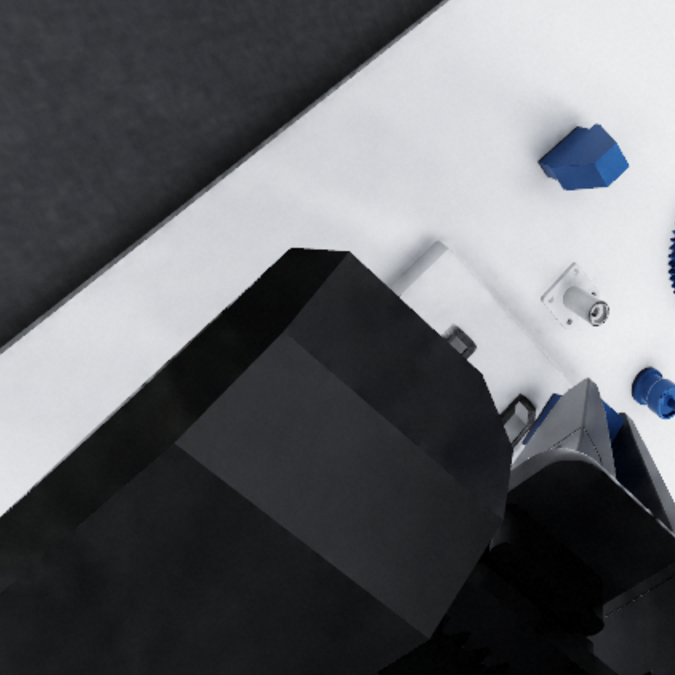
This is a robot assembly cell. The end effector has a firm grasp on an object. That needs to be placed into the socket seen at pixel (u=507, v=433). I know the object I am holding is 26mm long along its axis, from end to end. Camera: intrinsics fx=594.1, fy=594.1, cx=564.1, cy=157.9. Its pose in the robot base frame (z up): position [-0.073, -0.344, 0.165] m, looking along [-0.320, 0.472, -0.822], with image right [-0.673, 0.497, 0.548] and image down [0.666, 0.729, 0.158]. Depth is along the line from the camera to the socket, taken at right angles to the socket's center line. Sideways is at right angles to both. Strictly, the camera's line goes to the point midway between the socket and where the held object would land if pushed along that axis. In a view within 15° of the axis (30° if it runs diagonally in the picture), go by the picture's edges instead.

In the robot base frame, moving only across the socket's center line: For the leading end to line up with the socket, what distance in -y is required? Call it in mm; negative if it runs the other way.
+3
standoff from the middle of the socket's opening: 8 mm
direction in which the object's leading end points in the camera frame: [-0.50, 0.22, 0.84]

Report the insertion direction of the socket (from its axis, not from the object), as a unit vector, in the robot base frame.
[0.00, 0.00, -1.00]
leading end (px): [546, 425]
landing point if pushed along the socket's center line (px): [534, 412]
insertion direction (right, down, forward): [-0.55, -0.16, 0.82]

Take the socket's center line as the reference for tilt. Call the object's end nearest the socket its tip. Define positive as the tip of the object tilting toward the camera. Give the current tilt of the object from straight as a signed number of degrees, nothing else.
-19

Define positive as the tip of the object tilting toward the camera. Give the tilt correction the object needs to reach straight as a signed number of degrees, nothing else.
19

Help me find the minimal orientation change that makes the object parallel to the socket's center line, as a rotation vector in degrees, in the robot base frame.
[-18, 12, 0]
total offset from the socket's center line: 10 mm
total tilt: 22°
